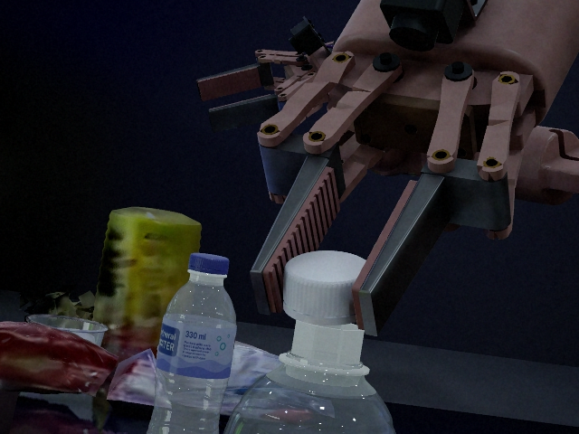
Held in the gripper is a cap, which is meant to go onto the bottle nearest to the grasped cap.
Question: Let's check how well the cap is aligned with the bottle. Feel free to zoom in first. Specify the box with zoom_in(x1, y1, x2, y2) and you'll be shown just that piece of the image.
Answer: zoom_in(250, 220, 400, 370)
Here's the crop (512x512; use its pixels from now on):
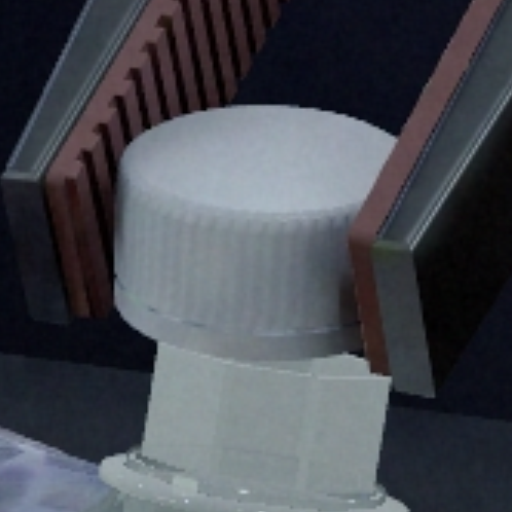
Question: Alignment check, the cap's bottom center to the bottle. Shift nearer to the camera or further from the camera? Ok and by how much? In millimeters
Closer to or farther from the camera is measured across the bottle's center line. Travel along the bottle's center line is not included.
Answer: Can't tell exactly from this view: probably between 1.0 mm nearer and 9.0 mm further. I'd look again from closer, or from another side.
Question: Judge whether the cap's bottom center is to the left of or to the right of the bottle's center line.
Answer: left
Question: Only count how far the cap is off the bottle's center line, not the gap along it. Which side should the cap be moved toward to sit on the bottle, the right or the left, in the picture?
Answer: right
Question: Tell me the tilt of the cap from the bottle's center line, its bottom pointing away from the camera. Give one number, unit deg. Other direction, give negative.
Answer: 17
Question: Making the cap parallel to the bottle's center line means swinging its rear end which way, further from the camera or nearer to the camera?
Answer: further
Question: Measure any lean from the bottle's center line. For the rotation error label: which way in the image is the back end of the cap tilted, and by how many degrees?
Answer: Left, 7°
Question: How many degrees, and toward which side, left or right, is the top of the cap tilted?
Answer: 7 degrees, left
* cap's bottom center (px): [266, 297]
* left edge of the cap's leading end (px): [114, 291]
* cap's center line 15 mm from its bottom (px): [269, 158]
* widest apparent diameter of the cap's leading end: 305 px
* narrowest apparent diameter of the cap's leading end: 123 px
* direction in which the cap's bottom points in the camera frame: [-0.01, 0.93, 0.36]
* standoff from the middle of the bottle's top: 6.0 mm
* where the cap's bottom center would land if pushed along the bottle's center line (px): [257, 357]
